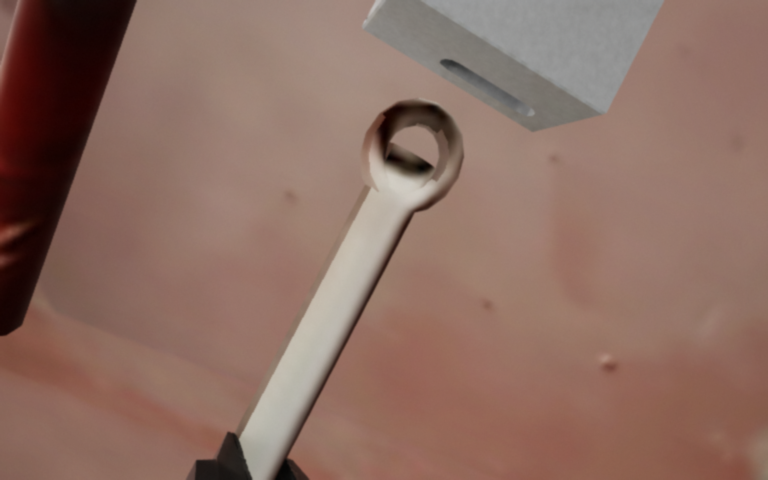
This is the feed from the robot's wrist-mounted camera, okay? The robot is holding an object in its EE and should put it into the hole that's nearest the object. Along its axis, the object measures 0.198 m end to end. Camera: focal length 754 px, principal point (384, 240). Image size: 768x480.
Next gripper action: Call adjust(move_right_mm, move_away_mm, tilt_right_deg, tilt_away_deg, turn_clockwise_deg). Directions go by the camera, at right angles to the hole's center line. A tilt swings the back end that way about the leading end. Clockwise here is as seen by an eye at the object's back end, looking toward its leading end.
adjust(9.3, 10.4, 0, -1, 0)
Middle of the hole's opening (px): (488, 88)
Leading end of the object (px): (439, 103)
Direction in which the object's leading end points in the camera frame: [0.47, -0.88, 0.05]
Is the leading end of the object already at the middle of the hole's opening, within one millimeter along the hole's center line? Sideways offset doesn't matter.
No
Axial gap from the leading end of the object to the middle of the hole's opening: 12.6 mm
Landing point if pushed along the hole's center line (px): (462, 60)
